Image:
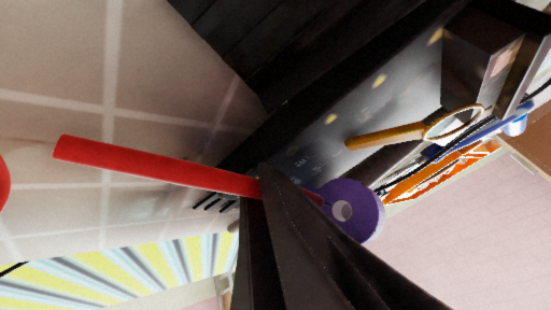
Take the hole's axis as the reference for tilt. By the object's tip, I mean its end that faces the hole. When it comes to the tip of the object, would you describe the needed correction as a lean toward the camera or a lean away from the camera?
Away

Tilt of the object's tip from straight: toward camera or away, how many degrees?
Toward, 9°

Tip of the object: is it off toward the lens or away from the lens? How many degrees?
Toward the lens, 9°

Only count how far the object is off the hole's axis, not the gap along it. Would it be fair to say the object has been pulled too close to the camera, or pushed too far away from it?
pushed

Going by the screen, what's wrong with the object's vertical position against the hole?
It's high
